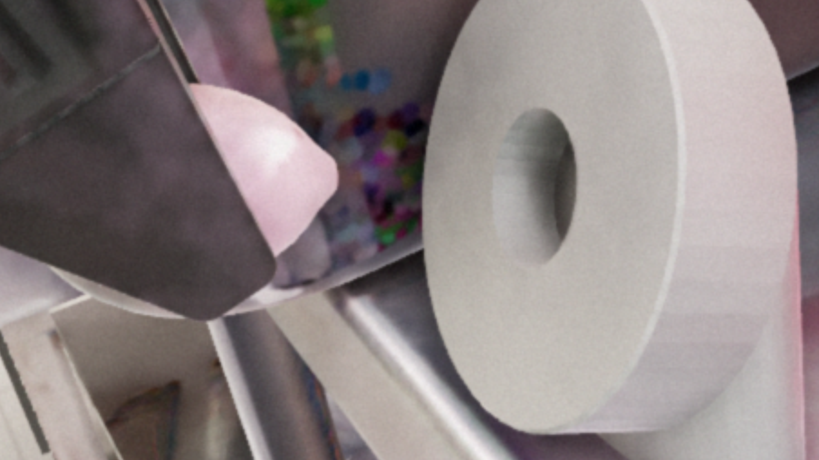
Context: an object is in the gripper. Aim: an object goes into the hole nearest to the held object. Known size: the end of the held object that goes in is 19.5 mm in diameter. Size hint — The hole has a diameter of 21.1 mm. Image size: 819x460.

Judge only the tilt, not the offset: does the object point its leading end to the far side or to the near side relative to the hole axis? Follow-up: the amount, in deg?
near side, 3 degrees
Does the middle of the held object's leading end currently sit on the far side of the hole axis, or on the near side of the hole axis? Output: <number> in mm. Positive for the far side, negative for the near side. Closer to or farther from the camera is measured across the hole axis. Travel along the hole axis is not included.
0.4
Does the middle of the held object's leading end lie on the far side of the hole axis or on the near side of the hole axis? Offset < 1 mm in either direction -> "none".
none
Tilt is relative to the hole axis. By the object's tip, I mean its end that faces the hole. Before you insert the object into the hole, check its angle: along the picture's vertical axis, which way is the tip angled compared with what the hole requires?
Up
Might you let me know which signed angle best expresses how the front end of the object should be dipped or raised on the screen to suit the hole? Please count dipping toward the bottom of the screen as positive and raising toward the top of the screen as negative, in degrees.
+7°
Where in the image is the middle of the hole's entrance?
[532, 188]
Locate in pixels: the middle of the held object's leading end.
[335, 174]
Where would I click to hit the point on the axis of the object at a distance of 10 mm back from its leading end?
[256, 179]
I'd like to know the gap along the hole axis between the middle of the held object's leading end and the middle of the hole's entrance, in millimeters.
27.8 mm
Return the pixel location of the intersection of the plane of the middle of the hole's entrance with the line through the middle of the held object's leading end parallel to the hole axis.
[530, 188]
